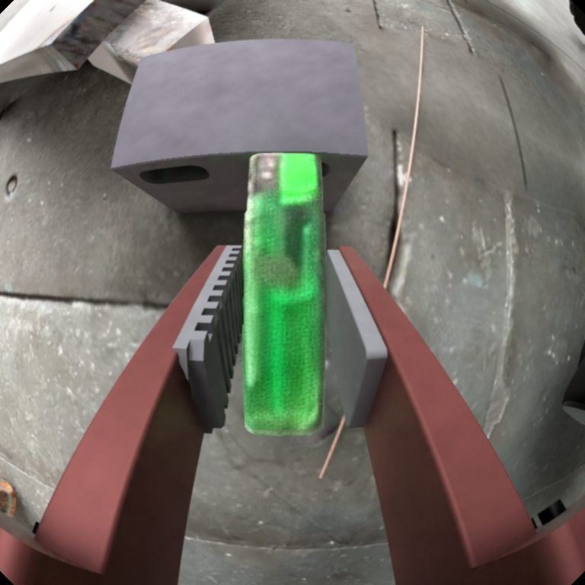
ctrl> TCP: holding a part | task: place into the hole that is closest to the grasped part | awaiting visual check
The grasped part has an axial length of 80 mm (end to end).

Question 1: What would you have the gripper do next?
Tilt the part's back end 4 deg farther from the camera, pivoting on its leading end. Shift the part 2.0 mm right and 9.9 mm farther from the camera. Then push it straight in.
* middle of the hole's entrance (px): (291, 169)
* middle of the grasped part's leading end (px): (285, 161)
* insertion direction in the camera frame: [0.00, -1.00, -0.03]
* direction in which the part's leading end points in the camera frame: [0.00, -1.00, 0.04]
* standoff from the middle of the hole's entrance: 1.5 mm
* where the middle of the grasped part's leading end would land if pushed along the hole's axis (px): (285, 157)
